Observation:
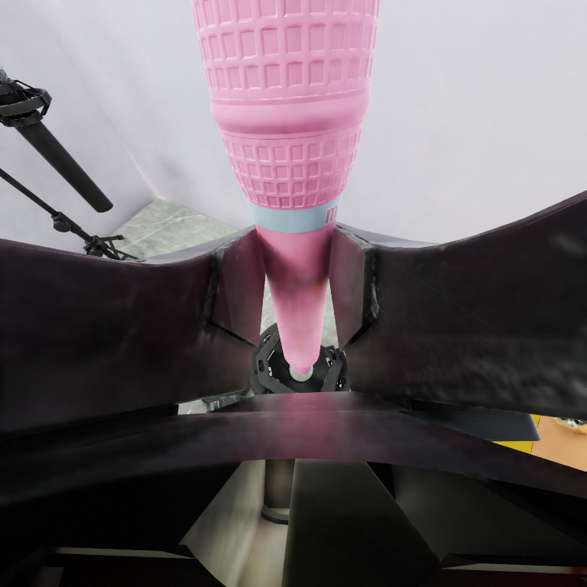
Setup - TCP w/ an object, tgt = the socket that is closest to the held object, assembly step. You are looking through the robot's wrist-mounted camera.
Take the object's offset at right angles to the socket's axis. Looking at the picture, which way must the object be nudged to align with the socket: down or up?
Up

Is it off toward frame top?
No

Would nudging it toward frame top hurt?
No

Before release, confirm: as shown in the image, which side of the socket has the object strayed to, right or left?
Right

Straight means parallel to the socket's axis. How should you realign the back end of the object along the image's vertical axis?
Tilt it down
